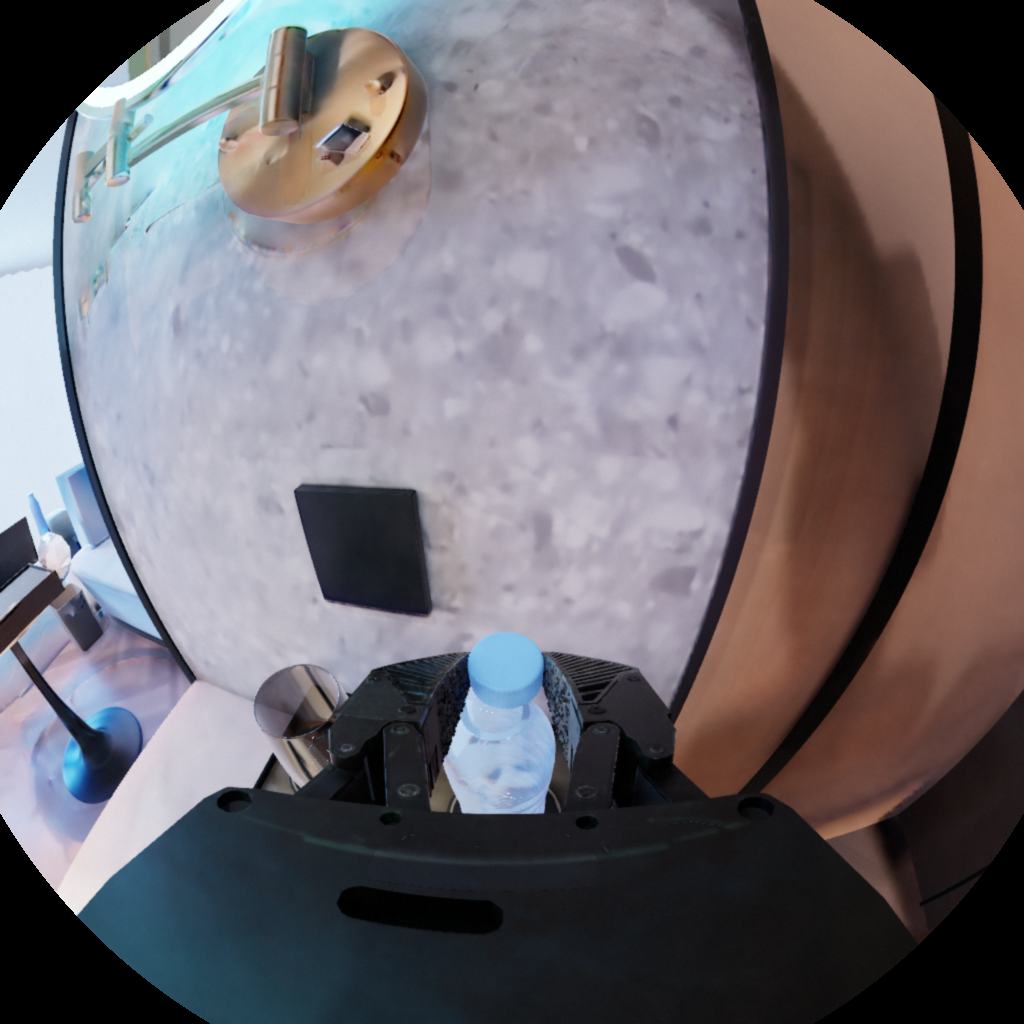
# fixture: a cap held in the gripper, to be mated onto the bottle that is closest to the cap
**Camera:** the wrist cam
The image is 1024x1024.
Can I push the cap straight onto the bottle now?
No. Swing the cap's back end 6° farther from the camera, pivoting on its bottom. Move the cap 5.7 mm left. Then slide it straight on.

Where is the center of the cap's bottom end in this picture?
x=506, y=678

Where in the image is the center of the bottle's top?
x=494, y=698

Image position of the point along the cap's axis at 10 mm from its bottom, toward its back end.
x=505, y=665

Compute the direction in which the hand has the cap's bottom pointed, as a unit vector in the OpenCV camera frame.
[0.02, 0.83, 0.56]

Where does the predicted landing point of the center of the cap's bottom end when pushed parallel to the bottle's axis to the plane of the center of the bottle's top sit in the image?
x=507, y=698
